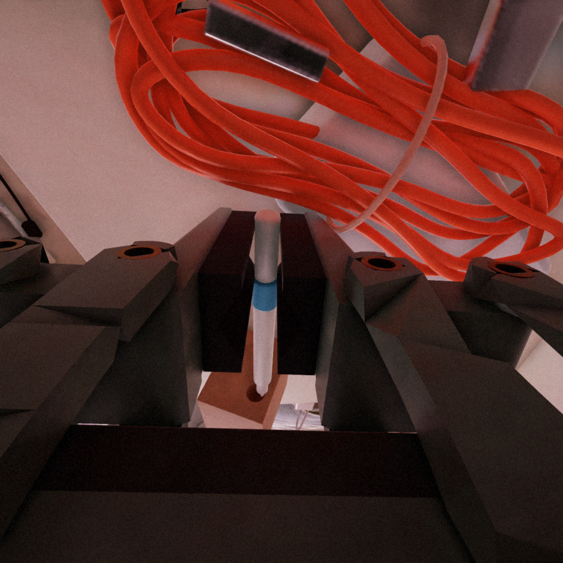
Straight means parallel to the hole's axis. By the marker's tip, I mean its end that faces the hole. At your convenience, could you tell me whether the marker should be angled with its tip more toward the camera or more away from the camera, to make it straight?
Away
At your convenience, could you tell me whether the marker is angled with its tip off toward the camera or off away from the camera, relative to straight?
Toward
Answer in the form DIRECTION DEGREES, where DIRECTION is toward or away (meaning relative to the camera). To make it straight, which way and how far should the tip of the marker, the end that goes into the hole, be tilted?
away 4
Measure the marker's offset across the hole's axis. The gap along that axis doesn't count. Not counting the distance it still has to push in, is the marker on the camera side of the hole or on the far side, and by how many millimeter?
On the camera side, 4.1 mm.
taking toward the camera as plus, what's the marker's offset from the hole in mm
+4.1 mm
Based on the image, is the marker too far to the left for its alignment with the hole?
No
